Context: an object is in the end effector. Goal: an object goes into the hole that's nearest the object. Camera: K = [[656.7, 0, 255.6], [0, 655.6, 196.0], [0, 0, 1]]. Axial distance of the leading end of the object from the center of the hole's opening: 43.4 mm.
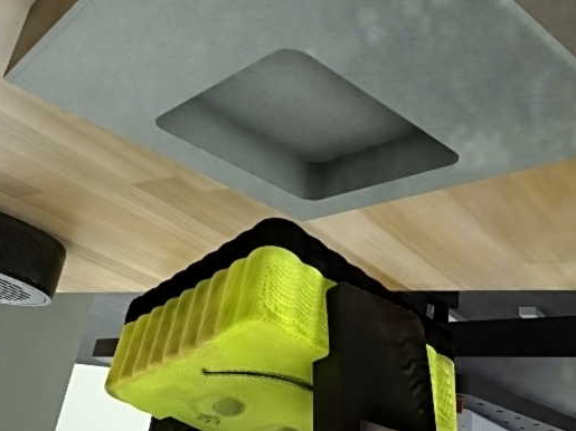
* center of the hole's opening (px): [301, 140]
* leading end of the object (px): [286, 320]
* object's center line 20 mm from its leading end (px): [273, 411]
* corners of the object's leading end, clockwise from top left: [122, 303], [277, 208], [464, 338], [292, 396]
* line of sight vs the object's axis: 59 deg
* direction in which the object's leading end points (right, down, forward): [0.16, -0.74, 0.65]
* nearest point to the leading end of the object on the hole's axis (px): [268, 319]
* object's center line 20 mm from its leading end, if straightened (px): [269, 419]
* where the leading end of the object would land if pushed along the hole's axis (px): [318, 138]

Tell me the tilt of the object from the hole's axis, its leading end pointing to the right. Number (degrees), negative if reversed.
-1

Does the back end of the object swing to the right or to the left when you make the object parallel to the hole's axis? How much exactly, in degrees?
left, 1 deg

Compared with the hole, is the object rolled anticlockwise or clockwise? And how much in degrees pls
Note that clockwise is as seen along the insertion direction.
anticlockwise, 1 deg

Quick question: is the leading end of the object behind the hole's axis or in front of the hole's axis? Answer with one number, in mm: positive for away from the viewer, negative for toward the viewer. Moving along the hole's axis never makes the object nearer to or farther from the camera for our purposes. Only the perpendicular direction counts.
-2

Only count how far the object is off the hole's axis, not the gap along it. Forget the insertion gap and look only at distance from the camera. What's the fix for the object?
Move it away from the camera.

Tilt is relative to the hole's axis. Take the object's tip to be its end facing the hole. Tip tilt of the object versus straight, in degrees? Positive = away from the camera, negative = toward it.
+19°
